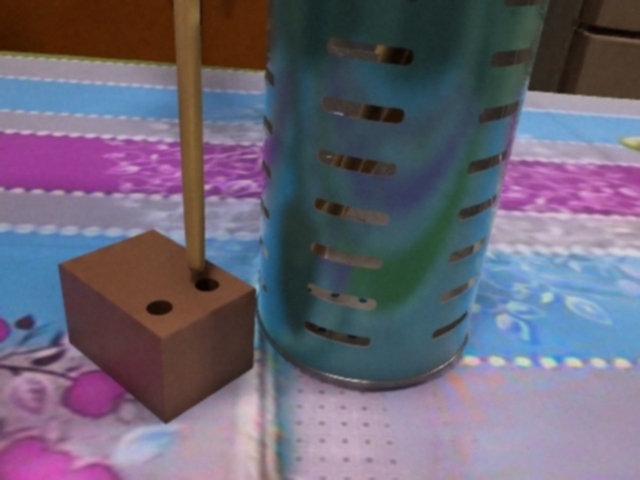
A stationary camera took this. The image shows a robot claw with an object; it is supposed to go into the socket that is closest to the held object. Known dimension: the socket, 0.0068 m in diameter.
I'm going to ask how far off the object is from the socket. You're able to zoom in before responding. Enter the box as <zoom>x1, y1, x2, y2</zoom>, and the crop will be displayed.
<zoom>120, 170, 260, 310</zoom>
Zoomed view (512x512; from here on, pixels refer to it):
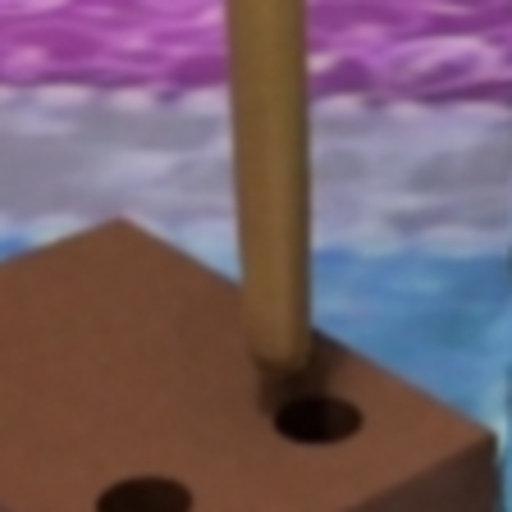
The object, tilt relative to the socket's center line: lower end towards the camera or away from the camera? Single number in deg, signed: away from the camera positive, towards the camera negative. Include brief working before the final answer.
Lower end at (279, 373)
10 mm back along its center line: (274, 246)
If it were straight, that would be at (277, 258)
The difference has a component of 14.8 px away from the camera
At about 6.51 px/mm, that's 14.8 / 6.51 = 2.3 mm
Its tail end leans asin(2.3 / 10) = 13° that way, so its lower end points towards the camera
Final answer: -13
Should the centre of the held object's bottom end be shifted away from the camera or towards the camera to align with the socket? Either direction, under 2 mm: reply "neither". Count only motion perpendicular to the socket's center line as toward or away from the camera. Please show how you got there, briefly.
Lower end at (279, 373), socket at (318, 420)
Gap along the axis ≈ 3.7 mm
Pushed straight in, it lands at (280, 414)
Its miss has a component of 6.6 px away from the camera
Scale that way ≈ 7.15 px/mm
Offset = 6.6 / 7.15 = 0.9 mm
Final answer: neither
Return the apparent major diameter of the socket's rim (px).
91 px
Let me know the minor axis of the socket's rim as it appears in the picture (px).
49 px
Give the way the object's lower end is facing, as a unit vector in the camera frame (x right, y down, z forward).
[-0.02, 0.96, 0.27]
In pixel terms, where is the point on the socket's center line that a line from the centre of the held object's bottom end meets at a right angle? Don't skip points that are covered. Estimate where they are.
(318, 379)
